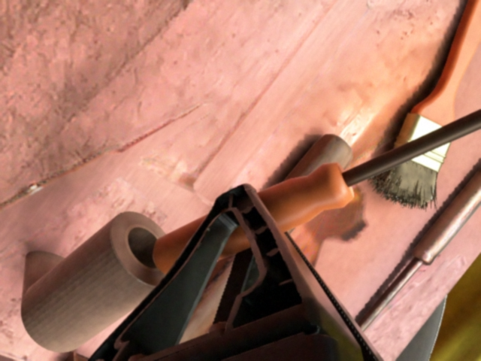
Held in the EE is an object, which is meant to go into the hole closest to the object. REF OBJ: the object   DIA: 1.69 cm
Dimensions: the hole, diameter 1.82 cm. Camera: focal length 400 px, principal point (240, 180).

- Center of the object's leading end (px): (160, 259)
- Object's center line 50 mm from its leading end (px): (271, 211)
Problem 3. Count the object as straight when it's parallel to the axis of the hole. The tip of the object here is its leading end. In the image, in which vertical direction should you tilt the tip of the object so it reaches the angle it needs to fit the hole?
Down
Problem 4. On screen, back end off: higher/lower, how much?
Lower, 10°
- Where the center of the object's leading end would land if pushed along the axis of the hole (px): (156, 263)
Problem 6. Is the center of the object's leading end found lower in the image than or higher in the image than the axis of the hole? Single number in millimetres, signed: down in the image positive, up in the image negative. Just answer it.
7.2
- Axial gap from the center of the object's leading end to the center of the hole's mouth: 2.5 mm
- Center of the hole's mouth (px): (146, 247)
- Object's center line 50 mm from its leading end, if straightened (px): (260, 186)
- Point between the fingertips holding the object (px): (249, 210)
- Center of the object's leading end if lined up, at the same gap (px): (150, 244)
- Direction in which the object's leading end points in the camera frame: [-0.82, 0.40, 0.40]
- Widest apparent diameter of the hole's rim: 47 px
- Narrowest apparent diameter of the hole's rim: 28 px
